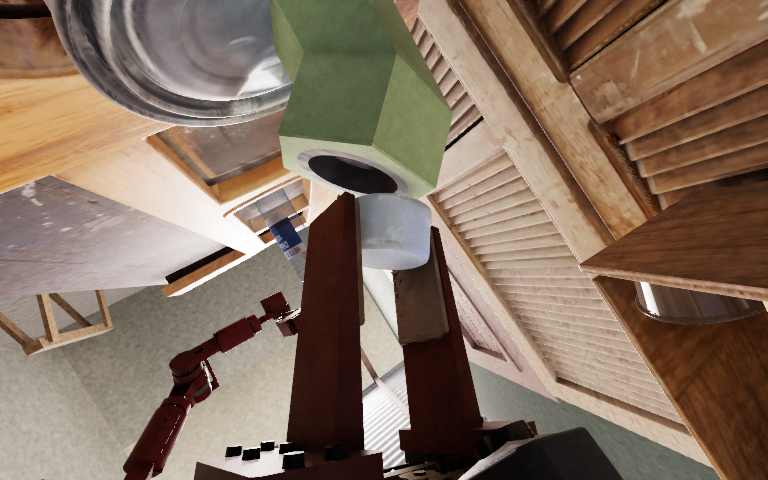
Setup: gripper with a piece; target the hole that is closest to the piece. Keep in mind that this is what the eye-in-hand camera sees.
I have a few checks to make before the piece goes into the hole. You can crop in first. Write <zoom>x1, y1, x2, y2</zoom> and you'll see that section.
<zoom>210, 90, 510, 390</zoom>
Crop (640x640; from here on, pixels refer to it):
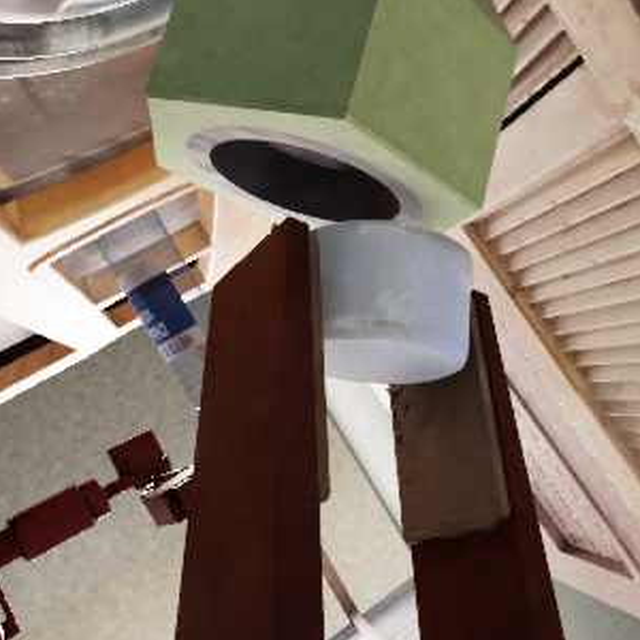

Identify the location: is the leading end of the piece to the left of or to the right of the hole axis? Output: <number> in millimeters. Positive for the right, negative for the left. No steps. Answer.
15.3

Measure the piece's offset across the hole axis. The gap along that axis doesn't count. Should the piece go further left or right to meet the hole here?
left

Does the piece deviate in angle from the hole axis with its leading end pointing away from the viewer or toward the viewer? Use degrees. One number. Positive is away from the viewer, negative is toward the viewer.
11

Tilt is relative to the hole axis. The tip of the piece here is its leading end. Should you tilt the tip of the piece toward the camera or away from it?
toward

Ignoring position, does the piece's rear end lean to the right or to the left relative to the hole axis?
right

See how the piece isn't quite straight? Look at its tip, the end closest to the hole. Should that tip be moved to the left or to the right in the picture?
Right

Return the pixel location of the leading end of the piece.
x=379, y=263

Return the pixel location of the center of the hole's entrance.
x=305, y=186

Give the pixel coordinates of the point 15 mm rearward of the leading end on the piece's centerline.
x=374, y=348

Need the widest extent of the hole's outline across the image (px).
199 px

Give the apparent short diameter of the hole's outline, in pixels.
64 px

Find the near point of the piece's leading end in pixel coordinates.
x=394, y=221

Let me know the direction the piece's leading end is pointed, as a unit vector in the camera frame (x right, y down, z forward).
[0.06, -0.94, 0.33]

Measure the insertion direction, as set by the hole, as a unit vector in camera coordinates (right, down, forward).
[0.24, -0.96, 0.16]

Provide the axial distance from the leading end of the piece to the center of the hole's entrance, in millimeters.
9.2 mm

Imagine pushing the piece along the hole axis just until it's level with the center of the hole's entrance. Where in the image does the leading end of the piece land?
x=392, y=213
